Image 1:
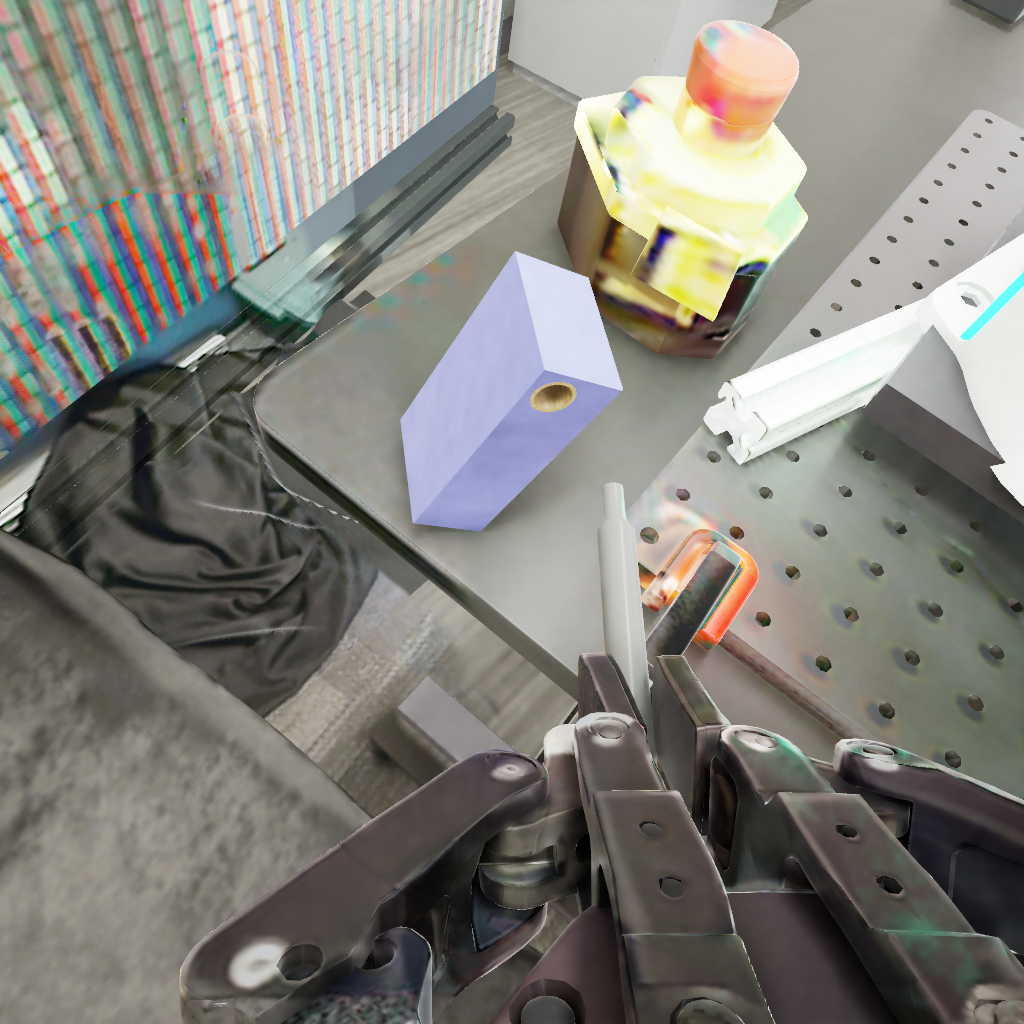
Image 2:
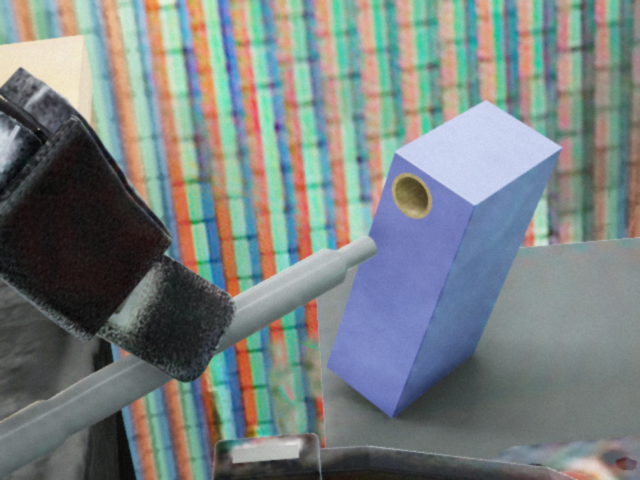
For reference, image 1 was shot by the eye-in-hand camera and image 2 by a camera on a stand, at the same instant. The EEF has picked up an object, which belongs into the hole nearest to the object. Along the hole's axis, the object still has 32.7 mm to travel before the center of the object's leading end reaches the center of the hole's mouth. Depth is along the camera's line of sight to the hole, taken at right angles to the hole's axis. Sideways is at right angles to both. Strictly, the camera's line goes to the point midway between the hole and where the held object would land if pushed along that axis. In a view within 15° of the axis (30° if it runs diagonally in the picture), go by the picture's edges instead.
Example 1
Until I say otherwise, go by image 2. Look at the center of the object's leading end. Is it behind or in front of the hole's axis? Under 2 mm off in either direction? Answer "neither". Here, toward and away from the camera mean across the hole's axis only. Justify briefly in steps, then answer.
Image 2: leading end at (369, 245), hole at (411, 195)
Image 1: leading end at (612, 487), hole at (553, 397)
Let g be the gap along the axis, d the offset away from image 2's camera, and s the offset downward in image 2
s ≈ 5.3 mm
In image 2 it looks 16.1 mm out along the axis: 0.68 g + 0.73 d - 0.01 s = 16.1
In image 1 it looks 9.6 mm across the axis (right is positive): -0.96 d + 0.29 s = 9.6
Solving: g = 32.8 mm, d = -8.4 mm
Final answer: In front

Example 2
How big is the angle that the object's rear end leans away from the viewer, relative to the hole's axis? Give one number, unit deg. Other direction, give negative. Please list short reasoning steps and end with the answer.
If it were straight, the object would be seen about 46° from end-on
It's seen about 55° from end-on
Its rear end leans 55 - 46 = 9° away from the viewer, so its leading end points toward the viewer
Final answer: 9

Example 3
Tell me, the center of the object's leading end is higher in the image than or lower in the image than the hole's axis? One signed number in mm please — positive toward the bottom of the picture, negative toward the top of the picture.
5.3
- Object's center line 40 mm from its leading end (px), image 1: (623, 628)
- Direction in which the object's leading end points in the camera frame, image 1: [-0.01, -0.89, 0.45]
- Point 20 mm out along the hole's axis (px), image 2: (368, 222)
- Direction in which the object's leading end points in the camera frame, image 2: [0.74, -0.40, 0.54]
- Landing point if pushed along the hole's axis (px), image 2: (440, 200)
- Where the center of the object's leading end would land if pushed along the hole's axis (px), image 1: (585, 394)
